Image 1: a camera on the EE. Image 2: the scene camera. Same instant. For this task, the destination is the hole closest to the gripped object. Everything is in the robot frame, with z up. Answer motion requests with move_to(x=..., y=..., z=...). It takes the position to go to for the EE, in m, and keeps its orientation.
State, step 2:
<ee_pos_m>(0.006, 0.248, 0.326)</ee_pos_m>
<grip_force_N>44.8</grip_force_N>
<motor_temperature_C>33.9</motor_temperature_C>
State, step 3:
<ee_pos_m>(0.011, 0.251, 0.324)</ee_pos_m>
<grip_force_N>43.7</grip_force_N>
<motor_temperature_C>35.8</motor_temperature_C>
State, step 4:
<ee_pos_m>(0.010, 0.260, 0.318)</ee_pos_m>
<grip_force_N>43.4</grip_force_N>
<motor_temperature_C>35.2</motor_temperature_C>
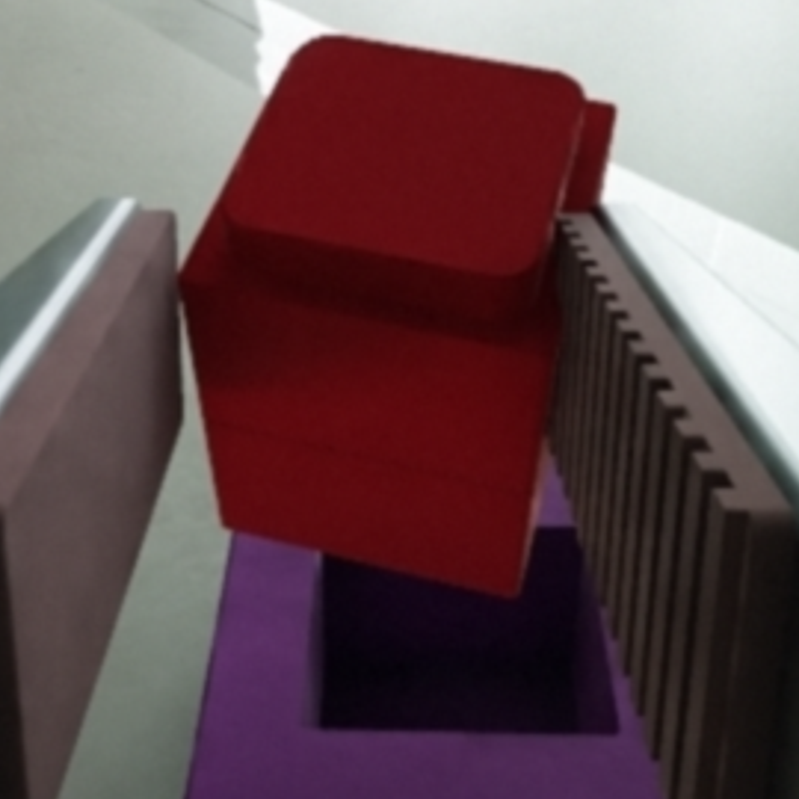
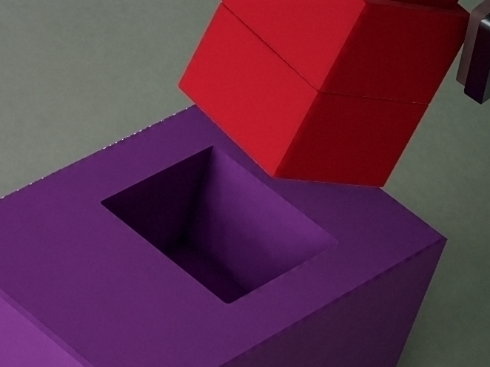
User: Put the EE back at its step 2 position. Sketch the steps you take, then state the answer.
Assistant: Now at (0.010, 0.260, 0.318)
Move by (-0.004, -0.012, 0.008)
x: 0.010 - 0.004 = 0.006
y: 0.260 - 0.012 = 0.248
z: 0.318 + 0.008 = 0.326
Final answer: move_to(x=0.006, y=0.248, z=0.326)
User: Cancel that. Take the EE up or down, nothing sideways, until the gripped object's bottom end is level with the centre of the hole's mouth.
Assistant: move_to(x=0.010, y=0.260, z=0.291)
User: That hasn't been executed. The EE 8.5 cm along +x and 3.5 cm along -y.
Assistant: move_to(x=0.095, y=0.225, z=0.318)
